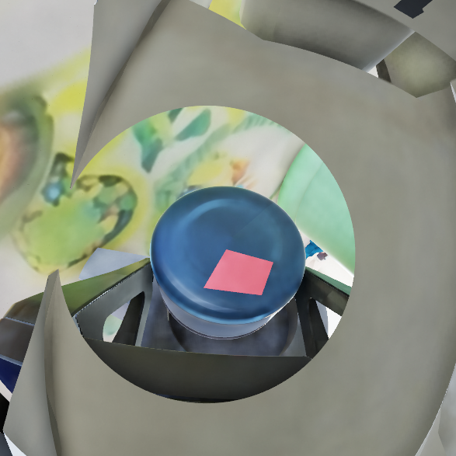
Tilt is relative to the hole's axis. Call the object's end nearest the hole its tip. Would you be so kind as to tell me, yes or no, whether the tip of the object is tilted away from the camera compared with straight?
Yes
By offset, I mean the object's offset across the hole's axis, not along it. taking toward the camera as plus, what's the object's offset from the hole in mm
-12 mm
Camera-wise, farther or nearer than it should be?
Farther
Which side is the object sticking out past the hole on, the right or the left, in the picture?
left
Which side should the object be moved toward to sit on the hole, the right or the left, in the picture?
right
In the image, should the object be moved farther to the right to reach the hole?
Yes
